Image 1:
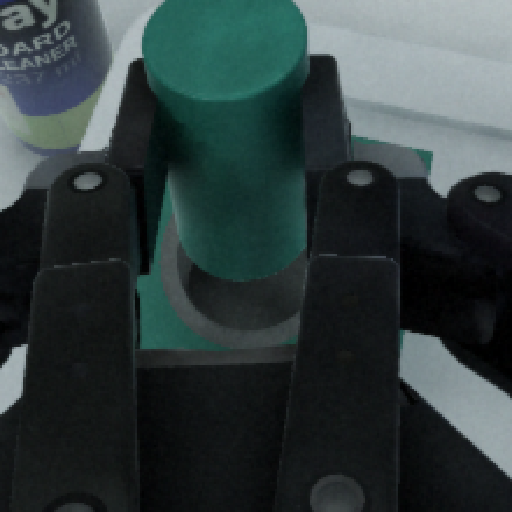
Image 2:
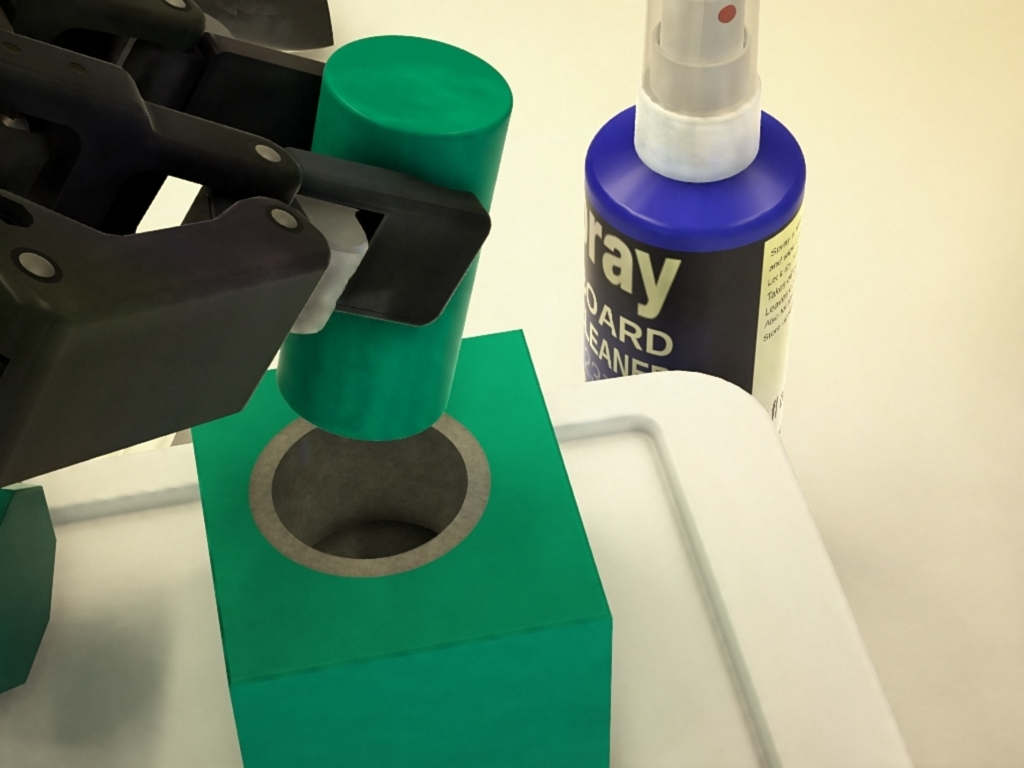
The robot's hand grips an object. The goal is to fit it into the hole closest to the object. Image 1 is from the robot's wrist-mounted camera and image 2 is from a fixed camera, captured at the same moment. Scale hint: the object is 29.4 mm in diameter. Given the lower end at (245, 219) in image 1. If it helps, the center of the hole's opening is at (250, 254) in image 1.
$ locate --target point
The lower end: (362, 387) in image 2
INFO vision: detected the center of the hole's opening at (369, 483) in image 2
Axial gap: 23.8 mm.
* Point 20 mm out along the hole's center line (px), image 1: (248, 227)
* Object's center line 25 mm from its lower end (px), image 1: (238, 151)
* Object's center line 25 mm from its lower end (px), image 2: (385, 267)
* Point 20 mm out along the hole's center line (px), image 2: (361, 405)
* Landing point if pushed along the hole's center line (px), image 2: (371, 481)
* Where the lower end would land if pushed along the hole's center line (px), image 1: (249, 251)
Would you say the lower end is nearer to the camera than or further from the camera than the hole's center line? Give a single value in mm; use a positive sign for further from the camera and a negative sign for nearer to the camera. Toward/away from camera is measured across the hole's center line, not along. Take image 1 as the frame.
1
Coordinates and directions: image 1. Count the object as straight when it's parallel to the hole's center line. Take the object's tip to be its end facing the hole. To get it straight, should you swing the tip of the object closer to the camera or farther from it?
farther
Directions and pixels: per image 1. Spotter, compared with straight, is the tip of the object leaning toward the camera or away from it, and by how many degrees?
Toward the camera, 14°
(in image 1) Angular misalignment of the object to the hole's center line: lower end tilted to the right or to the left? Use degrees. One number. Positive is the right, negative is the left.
0
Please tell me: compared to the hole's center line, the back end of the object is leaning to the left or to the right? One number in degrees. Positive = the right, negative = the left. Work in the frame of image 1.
0
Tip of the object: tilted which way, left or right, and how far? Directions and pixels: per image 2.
13° to the left
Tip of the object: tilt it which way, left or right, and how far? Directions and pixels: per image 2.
13° to the right
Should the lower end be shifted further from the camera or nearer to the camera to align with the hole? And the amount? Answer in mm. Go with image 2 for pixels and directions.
1 mm nearer
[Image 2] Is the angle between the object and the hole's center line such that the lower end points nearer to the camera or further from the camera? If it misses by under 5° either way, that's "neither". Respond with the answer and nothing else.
Nearer
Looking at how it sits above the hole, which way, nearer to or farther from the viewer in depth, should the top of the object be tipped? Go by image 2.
Toward the viewer
